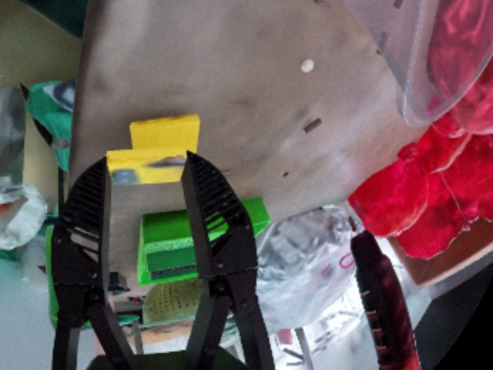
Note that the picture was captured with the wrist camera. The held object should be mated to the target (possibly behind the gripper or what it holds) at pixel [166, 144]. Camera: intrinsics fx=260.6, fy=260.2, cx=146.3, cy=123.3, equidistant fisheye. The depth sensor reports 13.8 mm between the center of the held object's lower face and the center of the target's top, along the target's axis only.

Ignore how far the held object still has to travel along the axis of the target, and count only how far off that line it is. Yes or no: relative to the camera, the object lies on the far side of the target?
No
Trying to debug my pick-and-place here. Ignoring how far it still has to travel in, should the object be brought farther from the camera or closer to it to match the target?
Farther
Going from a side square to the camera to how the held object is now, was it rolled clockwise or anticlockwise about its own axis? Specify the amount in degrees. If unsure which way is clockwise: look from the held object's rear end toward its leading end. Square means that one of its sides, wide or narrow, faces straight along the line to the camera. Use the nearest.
Clockwise, 2°
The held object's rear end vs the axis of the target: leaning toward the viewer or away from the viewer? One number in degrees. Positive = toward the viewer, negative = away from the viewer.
-9
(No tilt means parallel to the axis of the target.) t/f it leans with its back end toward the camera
false
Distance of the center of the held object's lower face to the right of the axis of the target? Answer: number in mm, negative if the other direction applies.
-13.4
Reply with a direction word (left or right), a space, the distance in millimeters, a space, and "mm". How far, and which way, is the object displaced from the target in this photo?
left 13.4 mm
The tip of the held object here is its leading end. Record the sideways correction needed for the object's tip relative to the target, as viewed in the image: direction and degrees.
Left, 6°
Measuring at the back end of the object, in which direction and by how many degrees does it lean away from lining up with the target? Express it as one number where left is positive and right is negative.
+6°
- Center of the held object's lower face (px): (146, 162)
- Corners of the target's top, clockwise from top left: (130, 130), (200, 120), (196, 155), (135, 164)
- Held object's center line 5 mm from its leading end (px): (146, 170)
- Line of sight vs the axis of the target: 51°
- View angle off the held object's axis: 64°
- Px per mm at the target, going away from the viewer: 1.0
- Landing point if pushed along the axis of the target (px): (142, 143)
